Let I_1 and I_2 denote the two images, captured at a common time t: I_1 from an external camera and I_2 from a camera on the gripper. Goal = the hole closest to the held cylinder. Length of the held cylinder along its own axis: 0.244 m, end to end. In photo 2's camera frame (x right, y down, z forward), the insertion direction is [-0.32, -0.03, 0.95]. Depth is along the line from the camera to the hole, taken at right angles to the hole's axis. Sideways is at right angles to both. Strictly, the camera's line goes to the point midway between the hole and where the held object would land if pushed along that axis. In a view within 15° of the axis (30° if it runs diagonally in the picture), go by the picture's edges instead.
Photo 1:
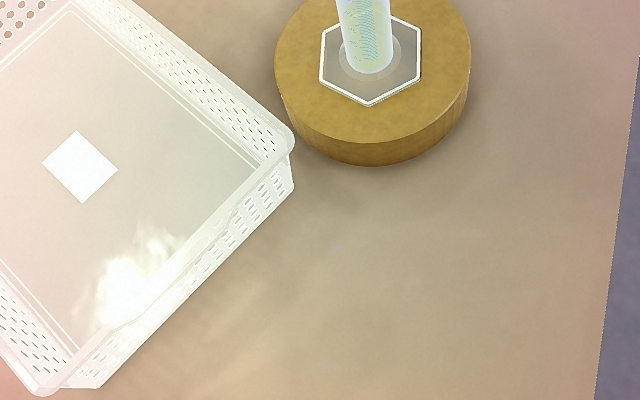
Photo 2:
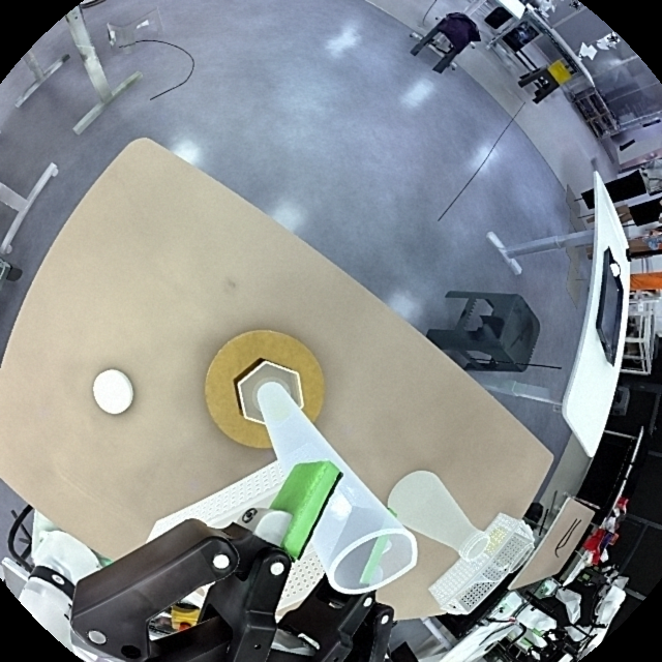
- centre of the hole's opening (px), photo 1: [370, 54]
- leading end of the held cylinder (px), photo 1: [370, 57]
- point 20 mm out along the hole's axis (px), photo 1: [368, 37]
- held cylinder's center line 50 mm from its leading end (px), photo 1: [364, 12]
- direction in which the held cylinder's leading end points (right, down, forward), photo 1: [0.14, 0.36, 0.92]
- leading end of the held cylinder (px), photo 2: [271, 394]
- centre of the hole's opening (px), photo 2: [266, 392]
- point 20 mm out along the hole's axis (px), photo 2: [268, 396]
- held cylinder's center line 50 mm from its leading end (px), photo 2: [278, 408]
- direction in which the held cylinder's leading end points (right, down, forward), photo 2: [-0.33, -0.03, 0.94]
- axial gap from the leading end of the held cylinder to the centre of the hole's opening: 5 mm
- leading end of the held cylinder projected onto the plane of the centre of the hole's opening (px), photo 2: [270, 393]
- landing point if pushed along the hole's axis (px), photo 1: [370, 61]

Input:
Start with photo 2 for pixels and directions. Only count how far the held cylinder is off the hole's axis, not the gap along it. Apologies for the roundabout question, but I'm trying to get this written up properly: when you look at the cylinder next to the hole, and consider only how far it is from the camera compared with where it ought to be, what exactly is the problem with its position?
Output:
It's too far from the camera

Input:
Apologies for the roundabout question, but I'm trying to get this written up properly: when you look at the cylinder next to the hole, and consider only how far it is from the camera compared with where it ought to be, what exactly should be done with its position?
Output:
Move it closer to the camera

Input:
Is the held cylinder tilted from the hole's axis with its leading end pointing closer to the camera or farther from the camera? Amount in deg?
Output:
closer, 1 deg

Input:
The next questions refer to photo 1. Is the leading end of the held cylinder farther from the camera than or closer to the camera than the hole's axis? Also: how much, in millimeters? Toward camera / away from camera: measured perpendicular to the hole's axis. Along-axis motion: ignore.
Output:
closer, 5 mm
